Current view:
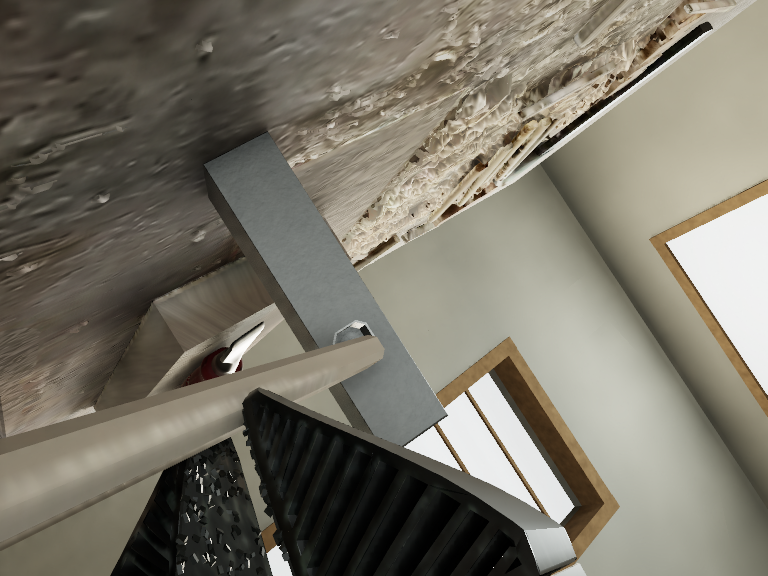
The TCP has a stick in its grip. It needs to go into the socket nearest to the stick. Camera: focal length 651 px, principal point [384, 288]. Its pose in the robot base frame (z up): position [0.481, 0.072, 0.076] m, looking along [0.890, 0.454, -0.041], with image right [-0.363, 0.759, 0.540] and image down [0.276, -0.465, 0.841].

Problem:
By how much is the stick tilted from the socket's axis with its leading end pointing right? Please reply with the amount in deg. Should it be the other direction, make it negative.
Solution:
23
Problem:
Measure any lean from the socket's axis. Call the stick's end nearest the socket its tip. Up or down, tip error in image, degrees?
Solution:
Up 10°
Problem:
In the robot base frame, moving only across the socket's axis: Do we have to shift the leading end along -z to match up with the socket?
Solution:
yes
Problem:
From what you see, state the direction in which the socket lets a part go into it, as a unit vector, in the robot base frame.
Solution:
[0.98, 0.20, 0.00]
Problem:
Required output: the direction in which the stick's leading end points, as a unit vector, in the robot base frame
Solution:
[0.80, 0.60, 0.08]
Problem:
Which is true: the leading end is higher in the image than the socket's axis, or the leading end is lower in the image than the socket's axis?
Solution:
lower
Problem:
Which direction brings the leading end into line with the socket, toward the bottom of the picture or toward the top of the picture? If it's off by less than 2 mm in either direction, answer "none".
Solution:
up
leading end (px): [367, 351]
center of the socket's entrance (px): [354, 340]
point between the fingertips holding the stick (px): [216, 399]
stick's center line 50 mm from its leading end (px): [317, 371]
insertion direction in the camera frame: [-0.20, 0.18, 0.96]
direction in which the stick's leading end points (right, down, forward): [0.21, 0.01, 0.98]
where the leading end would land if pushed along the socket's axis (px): [359, 355]
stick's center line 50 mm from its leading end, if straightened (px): [405, 334]
